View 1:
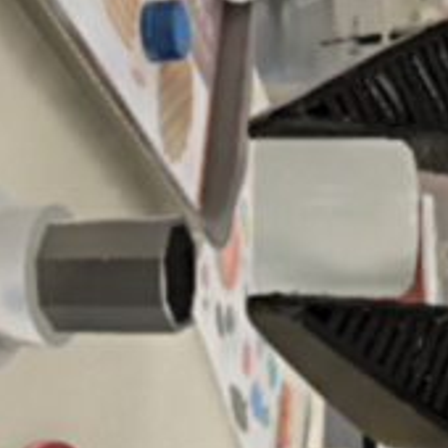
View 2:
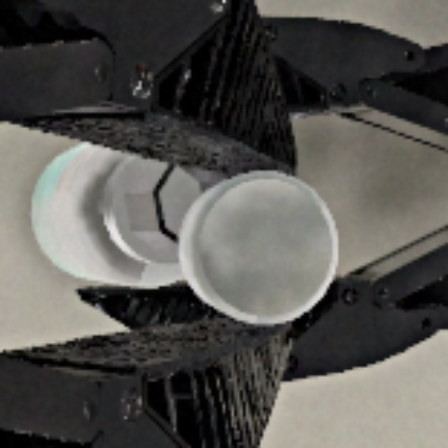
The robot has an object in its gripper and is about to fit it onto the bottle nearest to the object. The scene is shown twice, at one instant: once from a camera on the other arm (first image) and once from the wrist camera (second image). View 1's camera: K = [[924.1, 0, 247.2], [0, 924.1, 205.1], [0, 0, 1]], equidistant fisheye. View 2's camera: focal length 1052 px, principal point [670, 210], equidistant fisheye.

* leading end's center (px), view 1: [255, 217]
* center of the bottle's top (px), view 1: [180, 274]
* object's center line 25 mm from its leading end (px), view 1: [400, 217]
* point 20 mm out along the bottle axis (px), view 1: [290, 272]
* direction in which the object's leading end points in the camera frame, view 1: [-1.00, 0.00, 0.03]
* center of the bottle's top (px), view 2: [200, 201]
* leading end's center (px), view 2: [244, 246]
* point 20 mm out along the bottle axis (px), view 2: [233, 199]
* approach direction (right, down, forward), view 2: [-0.70, 0.02, 0.71]
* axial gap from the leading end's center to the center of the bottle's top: 14.8 mm
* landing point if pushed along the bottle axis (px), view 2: [219, 246]
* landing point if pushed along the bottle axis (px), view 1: [173, 220]
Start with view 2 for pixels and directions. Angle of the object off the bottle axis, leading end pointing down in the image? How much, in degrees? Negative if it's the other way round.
1
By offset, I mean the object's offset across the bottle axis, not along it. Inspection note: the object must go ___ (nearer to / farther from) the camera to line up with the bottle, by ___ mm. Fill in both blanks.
Nearer to, 4.0 mm
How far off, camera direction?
4.0 mm too far from the camera.
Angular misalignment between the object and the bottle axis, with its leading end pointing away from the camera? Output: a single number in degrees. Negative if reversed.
13
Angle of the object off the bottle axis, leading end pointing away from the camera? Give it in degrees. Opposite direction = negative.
13
